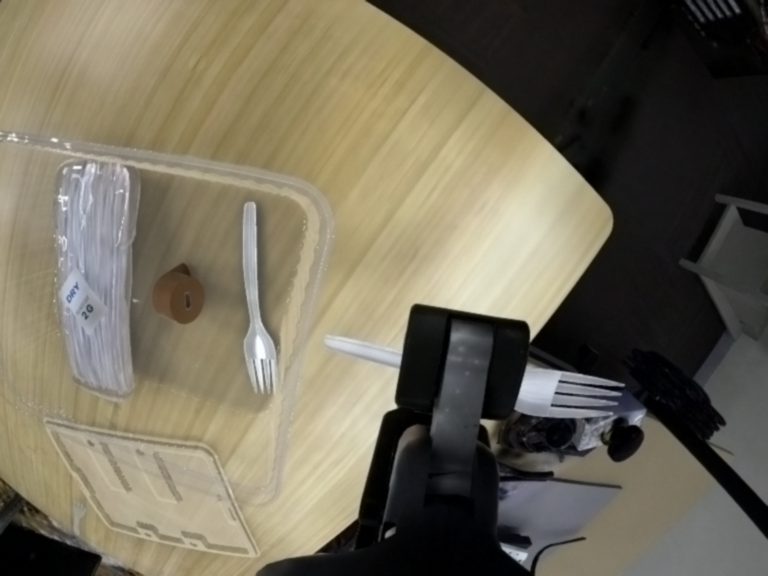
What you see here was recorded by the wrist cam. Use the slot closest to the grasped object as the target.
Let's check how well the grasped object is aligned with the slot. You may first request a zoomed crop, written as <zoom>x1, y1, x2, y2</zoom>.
<zoom>140, 190, 470, 520</zoom>
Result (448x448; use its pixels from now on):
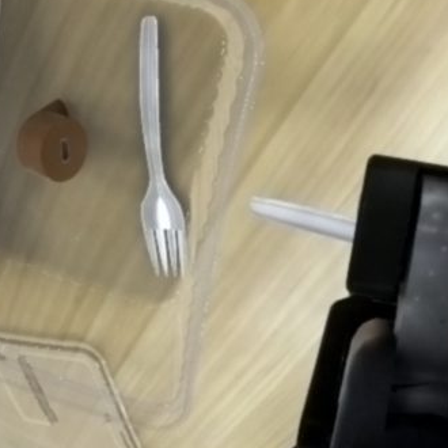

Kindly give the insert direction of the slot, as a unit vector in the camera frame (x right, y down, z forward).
[-0.94, -0.18, 0.30]

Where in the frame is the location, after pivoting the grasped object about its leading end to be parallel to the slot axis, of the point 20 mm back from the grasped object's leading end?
(295, 216)

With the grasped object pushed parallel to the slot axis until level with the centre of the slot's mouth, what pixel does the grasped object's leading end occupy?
(62, 148)

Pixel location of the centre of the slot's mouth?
(65, 150)

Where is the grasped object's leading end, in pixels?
(250, 204)

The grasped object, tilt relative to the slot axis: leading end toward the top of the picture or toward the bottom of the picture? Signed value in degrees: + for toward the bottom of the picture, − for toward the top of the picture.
1

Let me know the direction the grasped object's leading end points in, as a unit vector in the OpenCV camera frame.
[-0.94, -0.16, 0.29]

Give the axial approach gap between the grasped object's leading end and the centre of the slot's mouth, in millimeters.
113

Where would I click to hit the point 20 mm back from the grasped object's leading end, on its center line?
(296, 215)

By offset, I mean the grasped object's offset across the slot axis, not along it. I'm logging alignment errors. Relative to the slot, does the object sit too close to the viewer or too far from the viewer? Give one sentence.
It sits too close to the viewer.

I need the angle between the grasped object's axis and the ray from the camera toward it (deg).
65

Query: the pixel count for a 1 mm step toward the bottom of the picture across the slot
1.9

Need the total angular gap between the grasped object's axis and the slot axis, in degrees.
1
